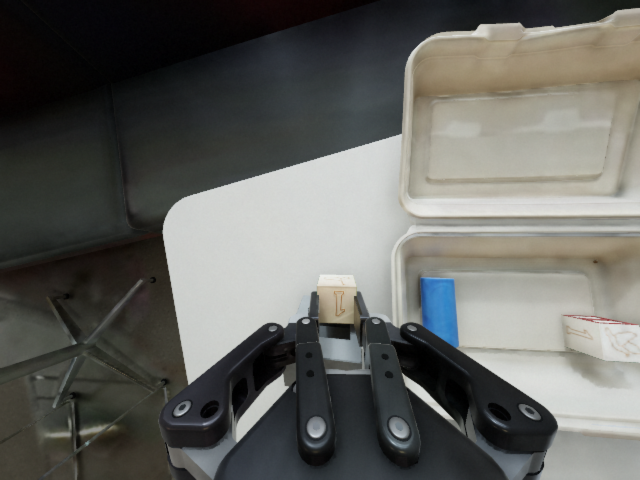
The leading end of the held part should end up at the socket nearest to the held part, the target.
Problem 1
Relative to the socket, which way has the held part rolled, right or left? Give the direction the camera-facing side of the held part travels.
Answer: Right

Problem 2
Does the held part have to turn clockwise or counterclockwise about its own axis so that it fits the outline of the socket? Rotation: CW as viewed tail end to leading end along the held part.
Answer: Clockwise

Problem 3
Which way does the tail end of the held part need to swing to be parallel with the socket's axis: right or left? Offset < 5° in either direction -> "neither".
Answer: neither

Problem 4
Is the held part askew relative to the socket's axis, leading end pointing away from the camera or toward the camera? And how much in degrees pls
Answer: Toward, 13°

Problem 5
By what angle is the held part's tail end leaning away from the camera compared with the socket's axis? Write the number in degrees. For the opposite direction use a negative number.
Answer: 13

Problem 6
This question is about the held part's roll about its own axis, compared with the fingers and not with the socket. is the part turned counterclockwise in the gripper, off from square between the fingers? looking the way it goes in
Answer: no

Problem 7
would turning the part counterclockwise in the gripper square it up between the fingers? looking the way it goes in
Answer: yes

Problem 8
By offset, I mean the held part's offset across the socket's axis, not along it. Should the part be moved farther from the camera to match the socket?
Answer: No

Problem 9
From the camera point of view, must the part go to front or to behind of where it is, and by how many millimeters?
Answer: To front, 5 mm

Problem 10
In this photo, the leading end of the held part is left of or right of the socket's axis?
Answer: Right

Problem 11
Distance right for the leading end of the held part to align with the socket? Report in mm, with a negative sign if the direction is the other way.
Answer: -4

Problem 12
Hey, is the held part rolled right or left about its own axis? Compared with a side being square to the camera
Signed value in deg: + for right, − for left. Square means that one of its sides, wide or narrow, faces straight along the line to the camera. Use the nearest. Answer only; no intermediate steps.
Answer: 0

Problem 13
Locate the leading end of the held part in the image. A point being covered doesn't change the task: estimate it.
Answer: [336, 314]

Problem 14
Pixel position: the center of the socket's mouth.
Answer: [331, 323]

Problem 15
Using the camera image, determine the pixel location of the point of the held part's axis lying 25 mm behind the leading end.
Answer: [336, 285]

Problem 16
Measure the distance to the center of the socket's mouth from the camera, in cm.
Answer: 18.0 cm

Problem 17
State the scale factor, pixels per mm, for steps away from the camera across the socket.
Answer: 0.9

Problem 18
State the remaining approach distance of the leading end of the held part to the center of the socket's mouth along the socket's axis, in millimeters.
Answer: 5 mm

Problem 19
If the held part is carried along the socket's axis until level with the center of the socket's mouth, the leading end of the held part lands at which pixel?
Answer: [336, 319]

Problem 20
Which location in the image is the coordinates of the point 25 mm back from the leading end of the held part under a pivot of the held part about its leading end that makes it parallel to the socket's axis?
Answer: [336, 288]
